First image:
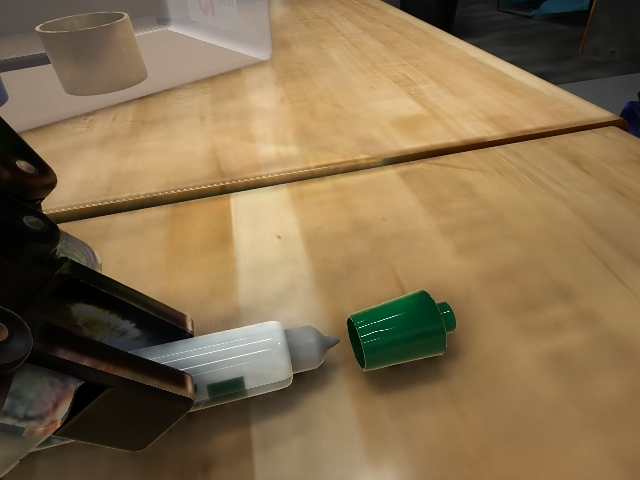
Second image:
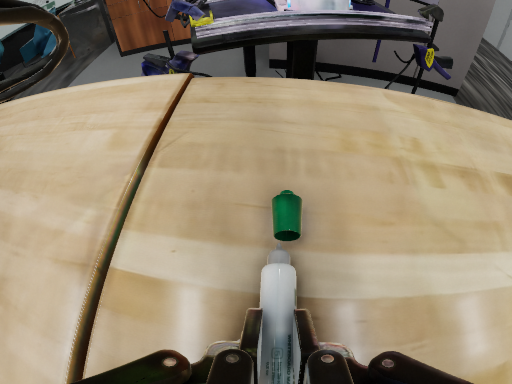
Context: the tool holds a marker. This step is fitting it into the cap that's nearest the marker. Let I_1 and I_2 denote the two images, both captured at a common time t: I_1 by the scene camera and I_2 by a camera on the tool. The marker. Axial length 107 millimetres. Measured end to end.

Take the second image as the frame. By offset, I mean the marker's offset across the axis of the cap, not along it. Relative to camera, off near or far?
Far
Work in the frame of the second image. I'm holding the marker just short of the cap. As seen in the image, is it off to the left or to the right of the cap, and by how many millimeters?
To the left, 4.3 mm
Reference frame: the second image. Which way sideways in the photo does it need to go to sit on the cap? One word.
right
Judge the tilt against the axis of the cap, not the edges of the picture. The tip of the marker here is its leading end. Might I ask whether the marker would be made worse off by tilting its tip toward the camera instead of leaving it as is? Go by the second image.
No
